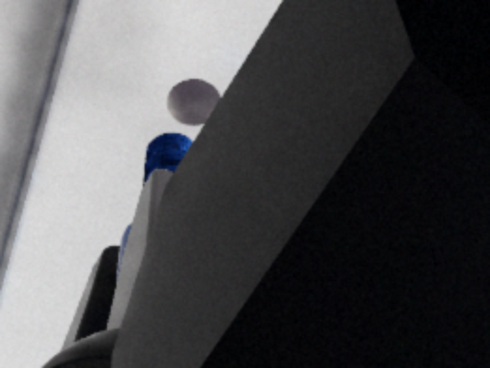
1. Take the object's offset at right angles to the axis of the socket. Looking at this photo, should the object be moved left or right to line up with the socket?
It should be moved right.
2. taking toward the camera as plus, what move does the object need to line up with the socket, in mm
-0.8 mm
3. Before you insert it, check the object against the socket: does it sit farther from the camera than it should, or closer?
Closer
